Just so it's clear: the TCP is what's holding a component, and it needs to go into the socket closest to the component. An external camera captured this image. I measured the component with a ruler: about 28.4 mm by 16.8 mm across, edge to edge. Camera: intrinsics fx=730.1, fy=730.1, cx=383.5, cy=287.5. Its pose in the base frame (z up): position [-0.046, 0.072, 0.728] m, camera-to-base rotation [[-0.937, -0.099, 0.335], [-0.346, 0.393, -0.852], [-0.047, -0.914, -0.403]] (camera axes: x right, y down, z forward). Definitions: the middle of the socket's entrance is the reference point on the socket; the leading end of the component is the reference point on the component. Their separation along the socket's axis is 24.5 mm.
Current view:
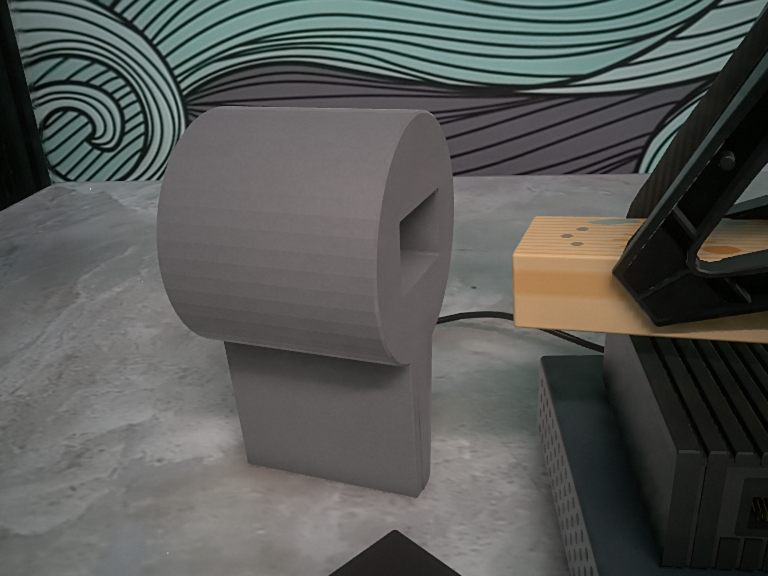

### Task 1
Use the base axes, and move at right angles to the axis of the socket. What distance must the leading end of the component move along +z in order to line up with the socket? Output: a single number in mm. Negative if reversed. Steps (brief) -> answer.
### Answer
Move down in the image ≈ -4.5 mm, along [0.00, 0.37, -0.93]
Move farther from the camera ≈ -1.2 mm, along [0.00, -0.93, -0.37]
z: -4.5 × -0.93 + -1.2 × -0.37 = 4.6 mm
Answer: 4.6

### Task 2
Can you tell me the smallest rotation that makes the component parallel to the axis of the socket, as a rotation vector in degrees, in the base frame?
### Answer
[0, -3, 0]

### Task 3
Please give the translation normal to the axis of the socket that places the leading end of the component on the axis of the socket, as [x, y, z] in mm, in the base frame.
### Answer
[0.0, -0.6, 4.6]

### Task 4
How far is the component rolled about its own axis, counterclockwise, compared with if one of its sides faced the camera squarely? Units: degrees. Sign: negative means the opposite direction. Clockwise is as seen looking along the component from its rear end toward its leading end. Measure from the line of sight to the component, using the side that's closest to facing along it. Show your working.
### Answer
Across its leading end, its midline runs from (523, 233) to (524, 303)
Square to the camera, that would run from (525, 231) to (522, 305)
So it's rolled about 20° counterclockwise
Answer: 20

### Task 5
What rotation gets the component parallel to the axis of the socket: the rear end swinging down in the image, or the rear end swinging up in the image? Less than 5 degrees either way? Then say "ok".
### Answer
ok

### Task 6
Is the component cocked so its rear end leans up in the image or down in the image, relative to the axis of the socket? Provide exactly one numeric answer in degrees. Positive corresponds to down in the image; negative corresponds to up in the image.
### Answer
-3

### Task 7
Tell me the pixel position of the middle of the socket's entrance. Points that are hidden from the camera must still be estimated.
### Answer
(421, 240)

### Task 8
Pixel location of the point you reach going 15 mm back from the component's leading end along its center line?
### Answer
(592, 271)

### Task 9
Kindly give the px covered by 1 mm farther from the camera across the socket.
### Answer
1.2

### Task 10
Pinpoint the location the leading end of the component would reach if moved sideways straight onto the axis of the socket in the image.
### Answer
(525, 248)

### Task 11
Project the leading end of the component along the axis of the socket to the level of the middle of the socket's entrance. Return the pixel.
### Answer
(420, 259)

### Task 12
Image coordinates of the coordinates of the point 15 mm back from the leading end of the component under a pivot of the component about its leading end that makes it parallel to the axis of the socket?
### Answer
(592, 274)
